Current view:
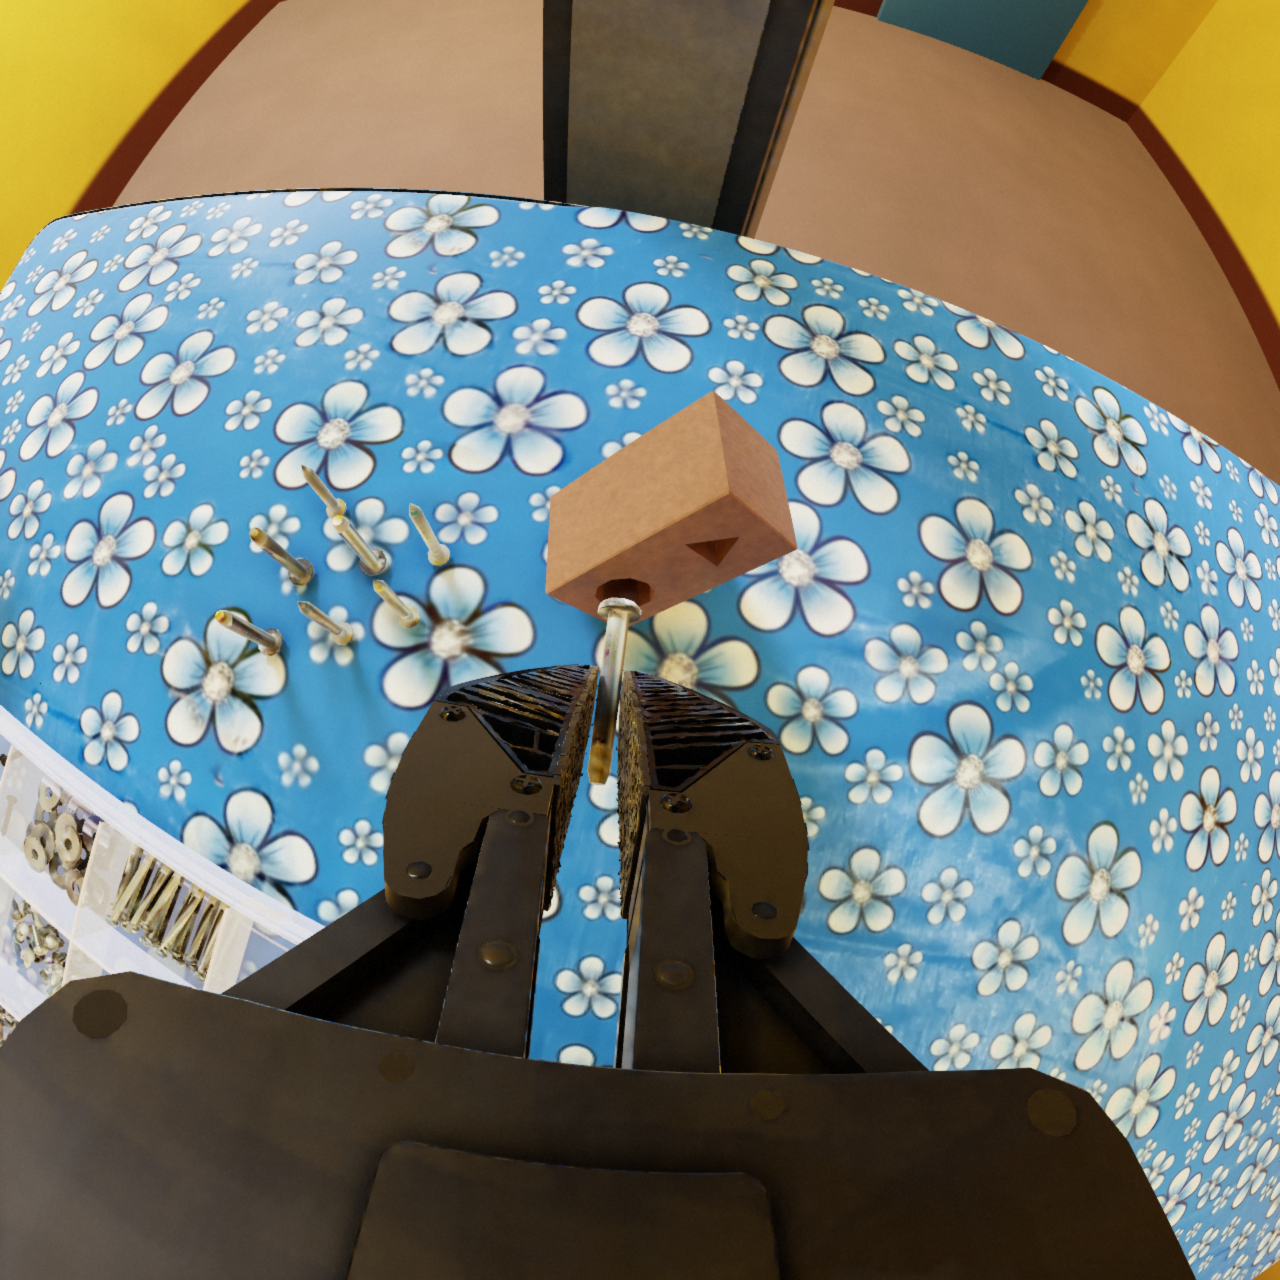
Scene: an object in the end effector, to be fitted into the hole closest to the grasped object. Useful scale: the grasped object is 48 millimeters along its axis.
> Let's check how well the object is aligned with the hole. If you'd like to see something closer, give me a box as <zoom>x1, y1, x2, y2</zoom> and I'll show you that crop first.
<zoom>490, 500, 760, 770</zoom>
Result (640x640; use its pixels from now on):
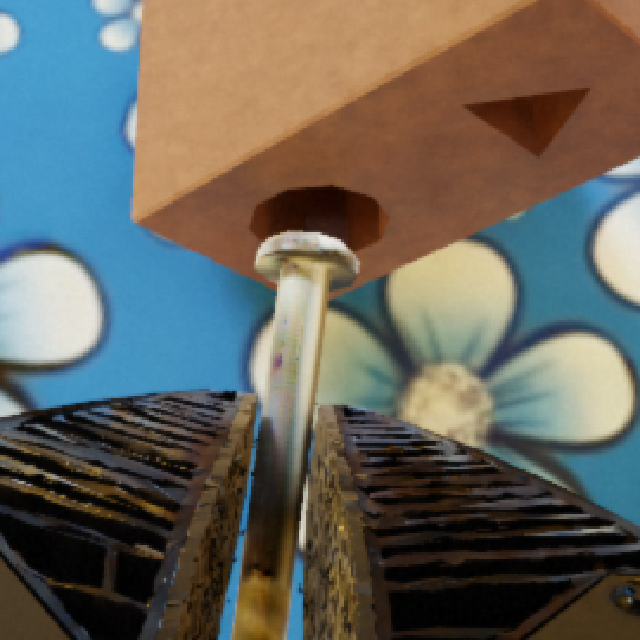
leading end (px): [309, 243]
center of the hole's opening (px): [319, 223]
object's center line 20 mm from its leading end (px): [287, 413]
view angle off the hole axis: 58.8 degrees
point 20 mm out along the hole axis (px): [323, 377]
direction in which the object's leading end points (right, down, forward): [0.11, -0.92, 0.37]
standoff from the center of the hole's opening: 7 mm
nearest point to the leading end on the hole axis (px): [320, 273]
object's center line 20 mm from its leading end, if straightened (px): [313, 407]
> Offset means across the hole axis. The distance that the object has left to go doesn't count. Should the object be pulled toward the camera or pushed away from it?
pushed
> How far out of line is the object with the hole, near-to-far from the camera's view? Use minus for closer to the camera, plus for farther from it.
-7 mm
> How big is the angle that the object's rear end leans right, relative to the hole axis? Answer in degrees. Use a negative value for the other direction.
-8.0
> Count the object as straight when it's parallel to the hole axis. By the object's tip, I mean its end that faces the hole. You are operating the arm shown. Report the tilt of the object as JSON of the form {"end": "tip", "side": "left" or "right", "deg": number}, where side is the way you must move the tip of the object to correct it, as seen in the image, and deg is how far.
{"end": "tip", "side": "left", "deg": 8.0}
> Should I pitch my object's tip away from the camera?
Yes.
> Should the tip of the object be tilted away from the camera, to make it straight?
Yes
